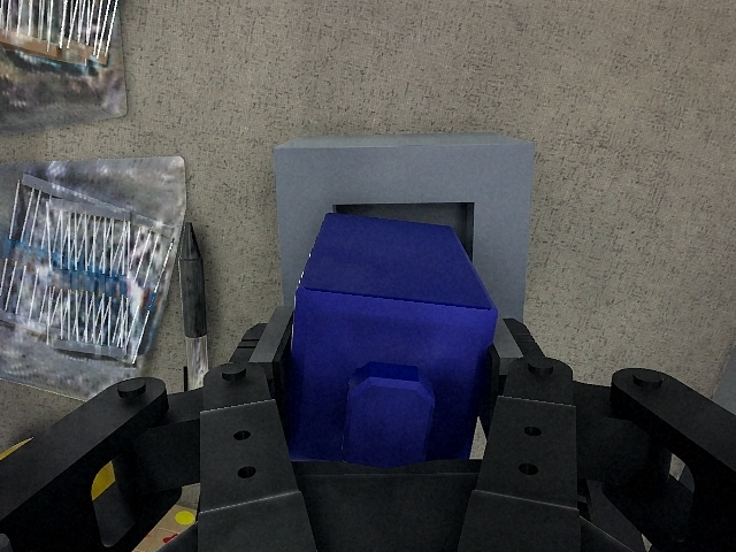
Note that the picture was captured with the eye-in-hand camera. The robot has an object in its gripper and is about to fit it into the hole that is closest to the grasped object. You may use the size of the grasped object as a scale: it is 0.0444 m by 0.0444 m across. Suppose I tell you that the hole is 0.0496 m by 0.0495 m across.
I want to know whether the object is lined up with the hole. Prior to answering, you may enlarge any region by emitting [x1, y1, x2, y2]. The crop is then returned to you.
[200, 130, 580, 510]
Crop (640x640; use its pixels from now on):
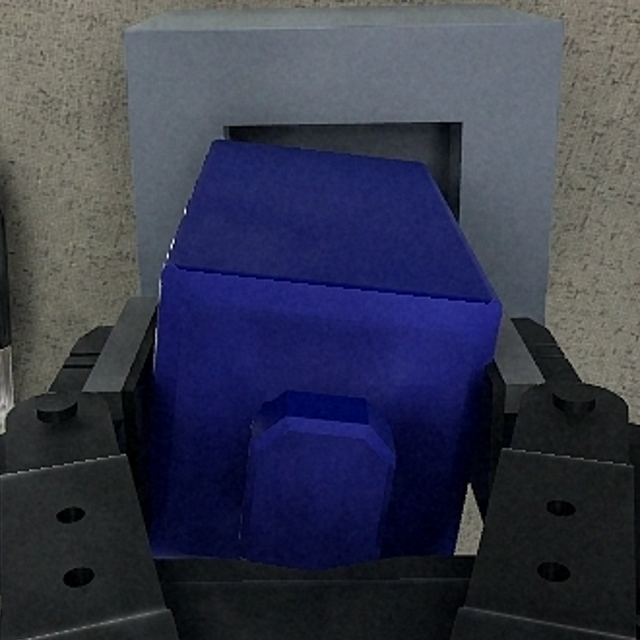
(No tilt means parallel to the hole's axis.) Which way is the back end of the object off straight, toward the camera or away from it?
Away from the camera, by 1.7°.
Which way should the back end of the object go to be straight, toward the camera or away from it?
Toward the camera, by 1.7°.
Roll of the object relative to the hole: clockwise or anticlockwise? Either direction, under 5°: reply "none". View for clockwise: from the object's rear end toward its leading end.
Clockwise
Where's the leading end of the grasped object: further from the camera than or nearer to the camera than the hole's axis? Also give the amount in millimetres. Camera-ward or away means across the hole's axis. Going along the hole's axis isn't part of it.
Further, 1.4 mm
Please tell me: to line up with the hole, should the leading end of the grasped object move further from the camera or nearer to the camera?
Nearer
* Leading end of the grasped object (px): (306, 251)
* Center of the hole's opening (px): (343, 238)
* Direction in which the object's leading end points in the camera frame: [0.01, -0.32, 0.95]
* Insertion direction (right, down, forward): [0.01, -0.29, 0.96]
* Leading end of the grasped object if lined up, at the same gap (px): (343, 241)
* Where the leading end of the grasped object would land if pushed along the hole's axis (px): (306, 248)
